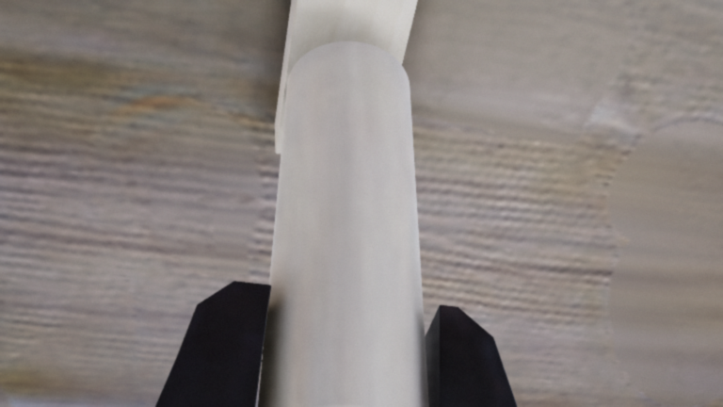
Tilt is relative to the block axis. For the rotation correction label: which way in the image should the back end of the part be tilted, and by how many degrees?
Right, 7°
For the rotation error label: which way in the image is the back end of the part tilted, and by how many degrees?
Left, 7°
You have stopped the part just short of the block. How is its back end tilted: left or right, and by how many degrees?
Left, 7°
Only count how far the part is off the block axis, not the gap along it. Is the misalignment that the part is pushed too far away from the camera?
No
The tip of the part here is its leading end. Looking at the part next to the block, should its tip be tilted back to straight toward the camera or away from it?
Its tip should be tilted back away from the camera.
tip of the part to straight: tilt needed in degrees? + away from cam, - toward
+8°
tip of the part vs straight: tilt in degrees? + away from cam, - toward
-8°
